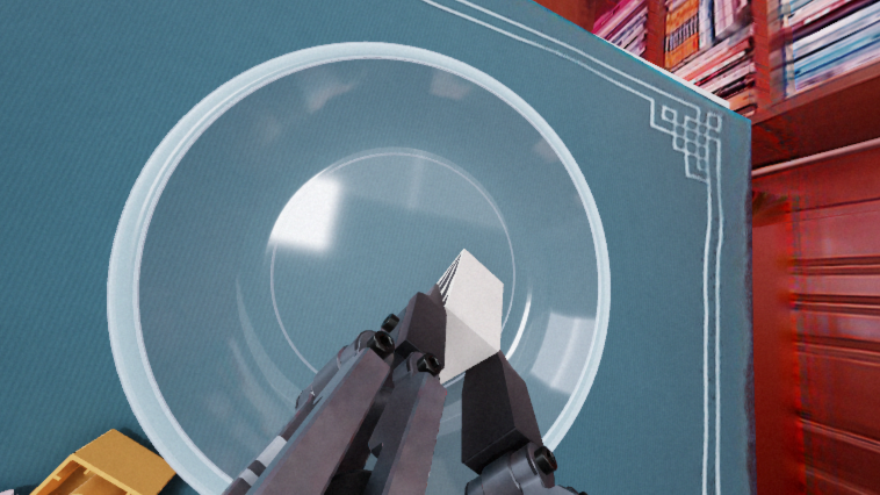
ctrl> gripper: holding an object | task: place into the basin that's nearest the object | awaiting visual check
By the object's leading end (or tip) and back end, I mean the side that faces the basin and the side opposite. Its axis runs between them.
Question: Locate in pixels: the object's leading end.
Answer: [446, 316]

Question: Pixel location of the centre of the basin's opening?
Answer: [423, 267]

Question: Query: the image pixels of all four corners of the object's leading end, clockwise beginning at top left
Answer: [464, 248], [502, 283], [427, 391], [380, 355]

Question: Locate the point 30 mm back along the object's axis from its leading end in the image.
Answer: [472, 328]

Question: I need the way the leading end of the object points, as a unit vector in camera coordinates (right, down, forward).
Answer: [-0.30, 0.10, 0.95]

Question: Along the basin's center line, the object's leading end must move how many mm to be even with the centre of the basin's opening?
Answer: Can't tell exactly from nearly end-on: about 0 to 10 mm. A side view would settle it.

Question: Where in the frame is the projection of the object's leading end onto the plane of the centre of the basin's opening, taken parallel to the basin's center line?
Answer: [444, 316]

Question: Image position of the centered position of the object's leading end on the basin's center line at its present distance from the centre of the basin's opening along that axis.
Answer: [424, 266]

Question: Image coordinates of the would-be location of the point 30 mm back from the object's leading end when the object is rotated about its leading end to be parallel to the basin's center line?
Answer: [472, 326]

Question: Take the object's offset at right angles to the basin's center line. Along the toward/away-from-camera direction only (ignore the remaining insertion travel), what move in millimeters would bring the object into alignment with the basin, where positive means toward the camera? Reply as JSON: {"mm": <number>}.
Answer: {"mm": 13.3}

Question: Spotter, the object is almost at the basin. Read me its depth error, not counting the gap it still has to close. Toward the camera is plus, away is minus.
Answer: -13.3 mm
